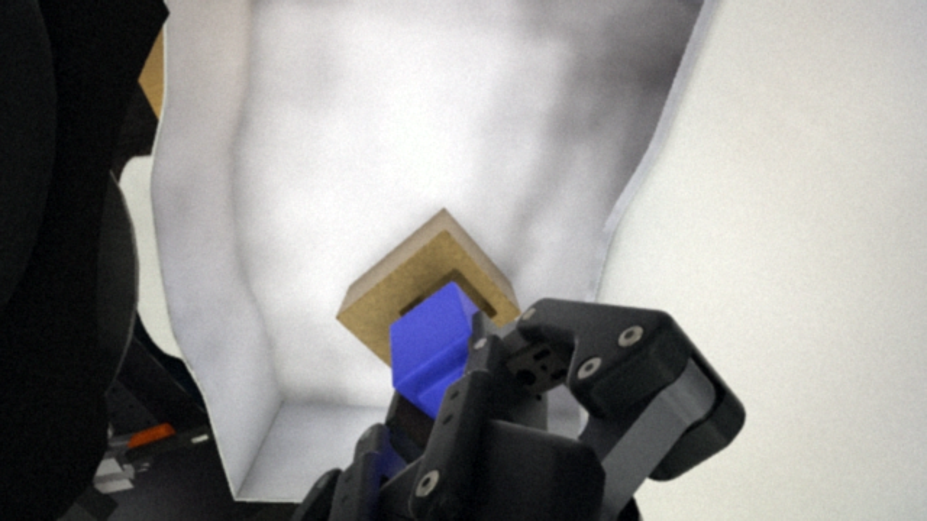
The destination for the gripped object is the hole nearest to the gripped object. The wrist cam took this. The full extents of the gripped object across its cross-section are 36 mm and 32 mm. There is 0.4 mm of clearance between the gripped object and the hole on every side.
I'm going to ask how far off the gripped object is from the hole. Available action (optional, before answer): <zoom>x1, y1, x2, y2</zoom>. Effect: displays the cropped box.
<zoom>340, 220, 530, 410</zoom>
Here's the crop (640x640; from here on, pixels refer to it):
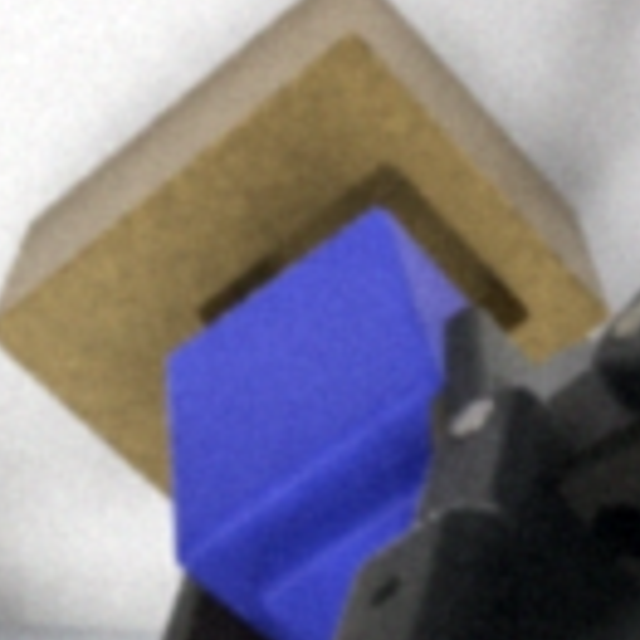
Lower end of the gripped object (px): [341, 353]
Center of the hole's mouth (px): [364, 314]
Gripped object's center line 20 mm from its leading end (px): [361, 447]
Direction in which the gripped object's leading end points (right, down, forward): [-0.17, -0.45, 0.88]
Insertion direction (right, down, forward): [-0.05, -0.38, 0.93]
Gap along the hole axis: 1.5 cm
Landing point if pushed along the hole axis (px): [340, 299]

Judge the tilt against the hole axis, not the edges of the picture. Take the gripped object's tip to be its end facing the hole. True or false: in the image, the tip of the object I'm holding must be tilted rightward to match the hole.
True

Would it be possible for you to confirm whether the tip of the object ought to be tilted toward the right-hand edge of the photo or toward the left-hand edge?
It ought to be tilted toward the right-hand edge.

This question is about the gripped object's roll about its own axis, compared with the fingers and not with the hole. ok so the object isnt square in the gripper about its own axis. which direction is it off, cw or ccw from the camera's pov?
cw

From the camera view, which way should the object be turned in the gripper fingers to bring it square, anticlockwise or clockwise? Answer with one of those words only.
anticlockwise

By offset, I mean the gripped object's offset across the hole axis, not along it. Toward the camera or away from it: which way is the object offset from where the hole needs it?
Toward

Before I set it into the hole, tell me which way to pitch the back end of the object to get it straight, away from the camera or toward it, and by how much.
Toward the camera by 5.2°

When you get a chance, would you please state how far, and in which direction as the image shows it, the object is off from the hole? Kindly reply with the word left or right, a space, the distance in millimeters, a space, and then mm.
left 3 mm

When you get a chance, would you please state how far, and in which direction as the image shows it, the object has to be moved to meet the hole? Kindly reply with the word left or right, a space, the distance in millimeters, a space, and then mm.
right 3 mm

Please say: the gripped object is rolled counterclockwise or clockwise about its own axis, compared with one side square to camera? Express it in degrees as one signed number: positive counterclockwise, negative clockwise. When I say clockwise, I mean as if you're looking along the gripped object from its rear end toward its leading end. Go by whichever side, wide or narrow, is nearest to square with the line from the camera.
26.5

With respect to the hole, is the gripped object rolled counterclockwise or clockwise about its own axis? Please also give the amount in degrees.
3.7 degrees clockwise
